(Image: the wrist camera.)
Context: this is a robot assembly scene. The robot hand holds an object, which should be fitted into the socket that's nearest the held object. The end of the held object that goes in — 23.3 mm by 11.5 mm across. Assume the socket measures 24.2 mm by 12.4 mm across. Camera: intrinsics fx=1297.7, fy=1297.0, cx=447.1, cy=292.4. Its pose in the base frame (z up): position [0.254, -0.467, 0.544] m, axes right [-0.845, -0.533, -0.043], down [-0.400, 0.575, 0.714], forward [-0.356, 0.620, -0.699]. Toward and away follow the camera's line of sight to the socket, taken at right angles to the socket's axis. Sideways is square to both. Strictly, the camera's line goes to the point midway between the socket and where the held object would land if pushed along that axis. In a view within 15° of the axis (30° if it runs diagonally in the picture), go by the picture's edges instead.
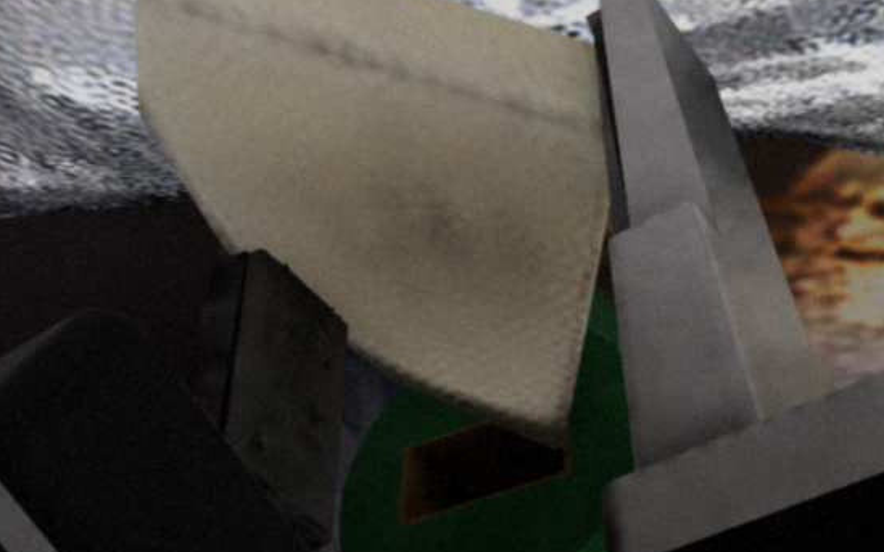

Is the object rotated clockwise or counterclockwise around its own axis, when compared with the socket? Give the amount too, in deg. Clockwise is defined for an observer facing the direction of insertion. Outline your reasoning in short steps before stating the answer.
Across its leading end, its midline runs from (554, 413) to (575, 409)
Matched to the socket, that would run from (553, 415) to (575, 408)
So it's rolled about 9° clockwise
Final answer: Clockwise, 9°

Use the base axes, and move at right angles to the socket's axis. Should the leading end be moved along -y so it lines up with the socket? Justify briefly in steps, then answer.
Move right ≈ -12.2 mm, along [-0.38, -0.76, -0.53]
Move farther from the camera ≈ 7.8 mm, along [0.23, 0.47, -0.85]
y: -12.2 × -0.76 + 7.8 × 0.47 = 12.9 mm
Final answer: No

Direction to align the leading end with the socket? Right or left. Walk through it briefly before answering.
Leading end at (564, 411), socket at (482, 459)
Gap along the axis ≈ 4.0 mm
Pushed straight in, it lands at (578, 428)
Its miss has a component of 92.3 px right
Scale that way ≈ 7.55 px/mm
Offset = 92.3 / 7.55 = 12.2 mm
Final answer: Left

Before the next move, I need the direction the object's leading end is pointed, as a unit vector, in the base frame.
[-0.90, 0.45, -0.01]

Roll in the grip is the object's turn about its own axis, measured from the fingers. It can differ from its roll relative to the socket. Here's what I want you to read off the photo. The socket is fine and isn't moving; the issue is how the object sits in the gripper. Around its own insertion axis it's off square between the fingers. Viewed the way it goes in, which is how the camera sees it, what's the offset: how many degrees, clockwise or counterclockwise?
11 degrees clockwise

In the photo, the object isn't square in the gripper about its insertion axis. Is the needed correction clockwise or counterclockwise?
Counterclockwise

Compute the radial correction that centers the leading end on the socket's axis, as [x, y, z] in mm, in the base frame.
[6.4, 13.0, -0.2]

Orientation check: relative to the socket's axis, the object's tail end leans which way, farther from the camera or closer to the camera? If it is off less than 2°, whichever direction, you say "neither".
neither

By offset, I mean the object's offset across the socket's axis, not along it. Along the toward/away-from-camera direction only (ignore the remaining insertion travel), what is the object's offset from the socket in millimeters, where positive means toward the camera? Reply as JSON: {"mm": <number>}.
{"mm": 7.8}

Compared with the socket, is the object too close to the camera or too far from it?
Too close

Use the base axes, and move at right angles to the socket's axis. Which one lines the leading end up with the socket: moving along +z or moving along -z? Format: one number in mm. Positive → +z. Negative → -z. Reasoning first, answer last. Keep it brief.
Move right ≈ -12.2 mm, along [-0.38, -0.76, -0.53]
Move farther from the camera ≈ 7.8 mm, along [0.23, 0.47, -0.85]
z: -12.2 × -0.53 + 7.8 × -0.85 = -0.2 mm
Final answer: -0.2

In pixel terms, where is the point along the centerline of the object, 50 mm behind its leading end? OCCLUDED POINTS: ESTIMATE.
(343, 148)

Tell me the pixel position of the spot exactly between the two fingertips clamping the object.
(457, 154)

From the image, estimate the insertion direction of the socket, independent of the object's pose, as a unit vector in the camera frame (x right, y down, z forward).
[0.52, 0.61, 0.59]

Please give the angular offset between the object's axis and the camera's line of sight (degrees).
46°

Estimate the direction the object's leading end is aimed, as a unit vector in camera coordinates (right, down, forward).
[0.52, 0.61, 0.60]

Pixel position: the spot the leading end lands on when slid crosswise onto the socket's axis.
(467, 443)

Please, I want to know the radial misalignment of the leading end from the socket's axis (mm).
14.5 mm
